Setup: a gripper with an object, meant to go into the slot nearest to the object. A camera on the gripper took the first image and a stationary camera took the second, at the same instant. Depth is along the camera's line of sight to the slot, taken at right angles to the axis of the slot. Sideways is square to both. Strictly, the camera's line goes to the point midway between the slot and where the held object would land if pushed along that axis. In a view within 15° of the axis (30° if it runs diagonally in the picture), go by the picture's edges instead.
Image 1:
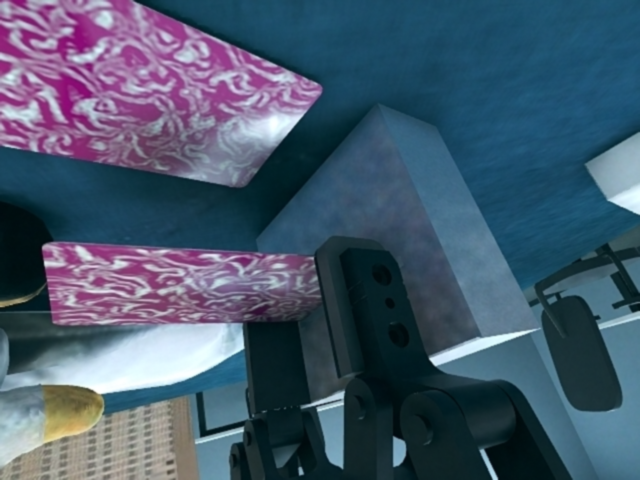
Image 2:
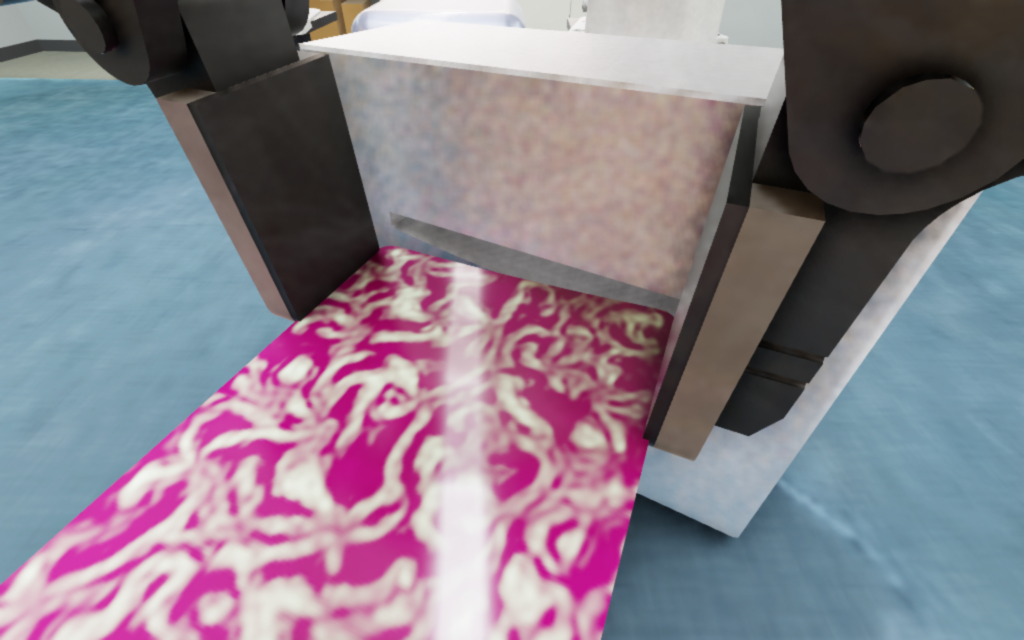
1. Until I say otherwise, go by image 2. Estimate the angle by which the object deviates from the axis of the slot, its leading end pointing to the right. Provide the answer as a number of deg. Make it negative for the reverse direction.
-7

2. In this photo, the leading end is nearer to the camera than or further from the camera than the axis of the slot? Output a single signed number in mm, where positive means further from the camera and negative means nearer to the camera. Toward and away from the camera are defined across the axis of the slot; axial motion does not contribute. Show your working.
Image 2: leading end at [515, 276], slot at [524, 267]
Image 1: leading end at [335, 294], slot at [342, 293]
Let g be the gap along the axis, d the offset away from image 2's camera, and s the offset to the right in image 2
s ≈ -0.1 mm
In image 2 it looks 2.2 mm out along the axis: 0.67 g + 0.74 d = 2.2
In image 1 it looks 0.1 mm across the axis (down is positive): -0.98 d - 0.21 s = 0.1
Solving: g = 3.4 mm, d = -0.1 mm
Final answer: -0.1

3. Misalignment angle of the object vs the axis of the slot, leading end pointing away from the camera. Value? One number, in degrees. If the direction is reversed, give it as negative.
0
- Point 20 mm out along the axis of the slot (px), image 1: [298, 294]
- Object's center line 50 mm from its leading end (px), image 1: [198, 292]
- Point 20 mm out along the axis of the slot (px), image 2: [464, 330]
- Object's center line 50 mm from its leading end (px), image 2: [334, 546]
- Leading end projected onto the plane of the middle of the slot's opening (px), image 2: [524, 267]
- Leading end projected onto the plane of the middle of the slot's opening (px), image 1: [342, 293]
